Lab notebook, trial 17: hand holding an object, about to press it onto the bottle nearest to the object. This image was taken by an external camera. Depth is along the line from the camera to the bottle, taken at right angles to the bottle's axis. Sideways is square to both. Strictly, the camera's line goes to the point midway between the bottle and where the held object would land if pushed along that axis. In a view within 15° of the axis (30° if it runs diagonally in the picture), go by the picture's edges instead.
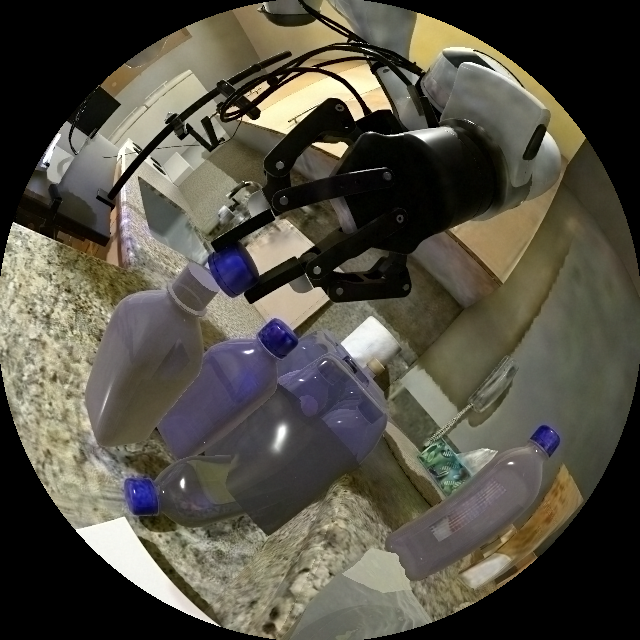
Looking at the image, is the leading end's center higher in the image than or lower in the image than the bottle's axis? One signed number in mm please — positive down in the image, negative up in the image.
8.2
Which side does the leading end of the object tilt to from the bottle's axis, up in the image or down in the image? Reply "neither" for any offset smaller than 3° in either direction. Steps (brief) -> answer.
Leading end at (222, 275)
10 mm back along its center line: (236, 267)
If it were straight, that would be at (233, 263)
The difference has a component of 4.0 px down in the image
At about 1.64 px/mm, that's 4.0 / 1.64 = 2.4 mm
Its tail end leans asin(2.4 / 10) = 14° that way, so its leading end points up in the image
=> up
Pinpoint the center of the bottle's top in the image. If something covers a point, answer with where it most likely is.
(204, 276)
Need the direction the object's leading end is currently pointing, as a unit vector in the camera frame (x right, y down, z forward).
[-0.88, 0.46, 0.03]
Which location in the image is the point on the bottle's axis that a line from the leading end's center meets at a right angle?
(212, 267)
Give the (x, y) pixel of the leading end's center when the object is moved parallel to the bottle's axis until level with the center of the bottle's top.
(214, 285)
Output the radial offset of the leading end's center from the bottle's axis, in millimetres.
8.4 mm
